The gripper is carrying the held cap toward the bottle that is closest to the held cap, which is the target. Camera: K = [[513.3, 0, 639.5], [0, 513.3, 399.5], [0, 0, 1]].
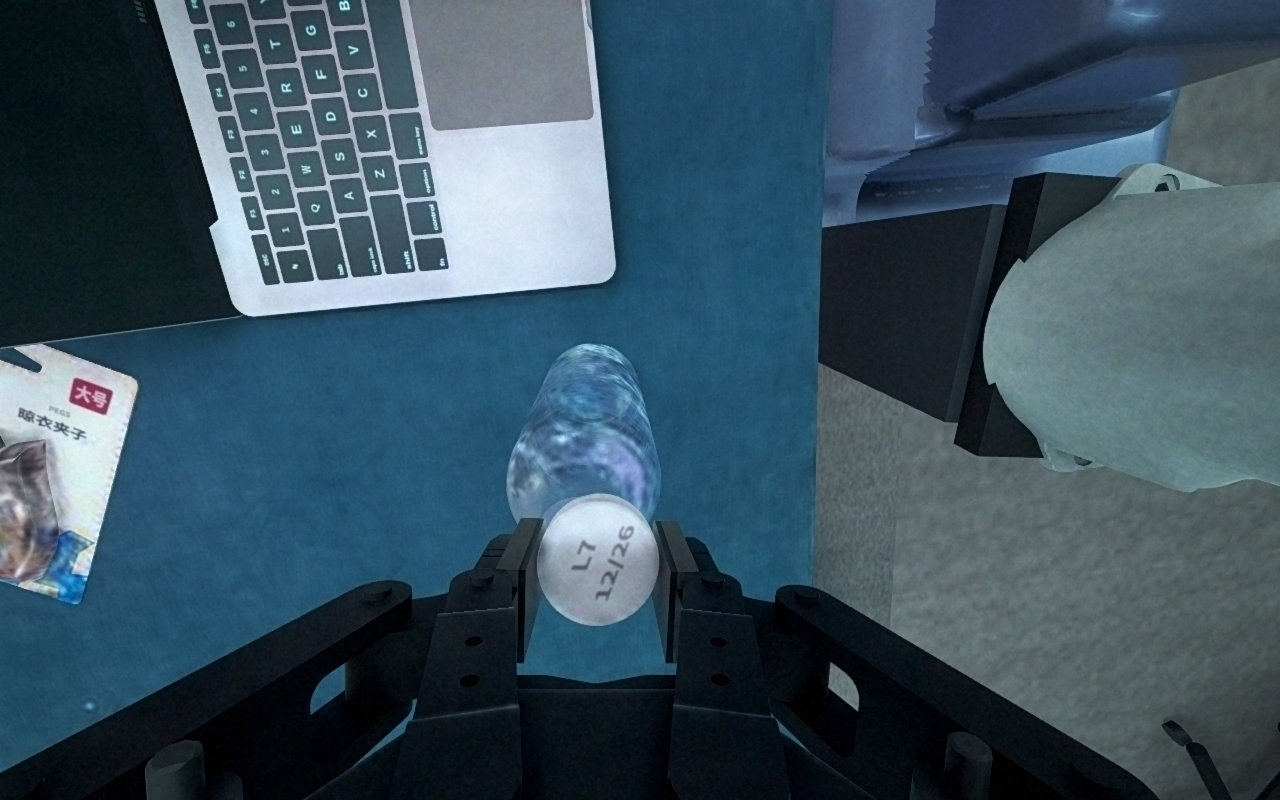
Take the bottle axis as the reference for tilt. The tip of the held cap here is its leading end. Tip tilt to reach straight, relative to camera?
22° toward the camera.
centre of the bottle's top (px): (580, 535)
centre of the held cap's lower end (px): (598, 549)
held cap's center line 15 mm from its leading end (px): (599, 559)
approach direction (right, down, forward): [-0.08, -0.26, 0.96]
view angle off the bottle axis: 30 degrees
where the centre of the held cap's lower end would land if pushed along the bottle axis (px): (598, 535)
